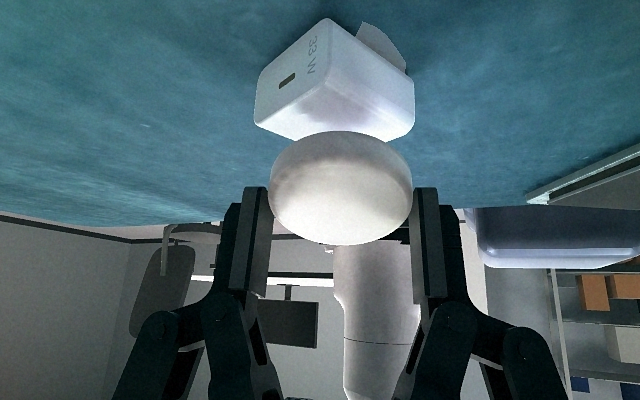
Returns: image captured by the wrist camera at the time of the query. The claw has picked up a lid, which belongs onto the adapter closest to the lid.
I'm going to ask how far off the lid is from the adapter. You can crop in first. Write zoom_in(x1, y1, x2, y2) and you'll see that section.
zoom_in(190, 0, 500, 310)
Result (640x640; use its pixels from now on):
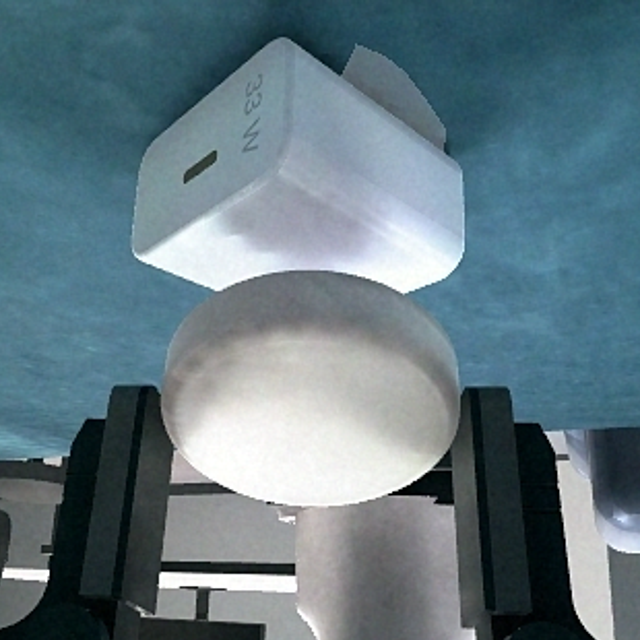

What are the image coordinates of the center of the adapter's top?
(294, 269)

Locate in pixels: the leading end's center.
(309, 382)

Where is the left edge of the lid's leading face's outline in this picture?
(167, 375)

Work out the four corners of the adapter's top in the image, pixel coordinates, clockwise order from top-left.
(133, 262), (271, 173), (456, 276), (308, 331)

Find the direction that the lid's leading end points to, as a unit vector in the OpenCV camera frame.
[0.07, -0.77, 0.63]

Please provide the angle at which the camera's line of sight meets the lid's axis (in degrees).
48

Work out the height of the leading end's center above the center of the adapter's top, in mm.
26.4

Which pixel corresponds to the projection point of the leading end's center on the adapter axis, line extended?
(289, 389)

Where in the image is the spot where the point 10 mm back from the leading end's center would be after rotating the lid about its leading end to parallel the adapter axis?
(308, 432)

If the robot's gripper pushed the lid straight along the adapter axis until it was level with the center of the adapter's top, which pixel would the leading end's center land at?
(313, 258)

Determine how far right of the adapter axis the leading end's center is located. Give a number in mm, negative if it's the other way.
3.9

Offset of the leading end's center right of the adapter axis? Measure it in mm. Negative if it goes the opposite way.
3.9

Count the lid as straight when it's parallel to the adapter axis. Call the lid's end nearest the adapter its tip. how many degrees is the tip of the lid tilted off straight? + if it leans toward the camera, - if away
-24°

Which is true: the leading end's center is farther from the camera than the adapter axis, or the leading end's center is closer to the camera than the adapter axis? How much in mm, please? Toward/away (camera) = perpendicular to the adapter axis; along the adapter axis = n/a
5.2 mm closer

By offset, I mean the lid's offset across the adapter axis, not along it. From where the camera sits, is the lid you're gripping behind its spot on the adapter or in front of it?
In front
